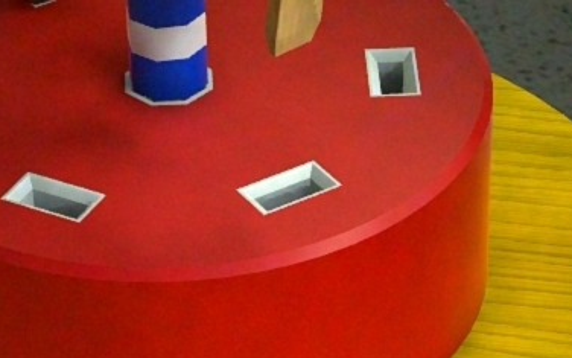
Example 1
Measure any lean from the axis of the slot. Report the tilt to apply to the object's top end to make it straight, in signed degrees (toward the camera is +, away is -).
-3°
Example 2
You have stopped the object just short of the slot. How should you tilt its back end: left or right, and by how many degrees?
Left, 6°
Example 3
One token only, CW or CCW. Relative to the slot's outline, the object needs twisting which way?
CW
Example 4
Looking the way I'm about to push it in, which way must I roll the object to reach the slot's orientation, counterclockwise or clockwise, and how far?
Clockwise, 10°.
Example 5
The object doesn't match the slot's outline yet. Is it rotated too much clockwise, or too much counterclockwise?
It's rotated too much counterclockwise.
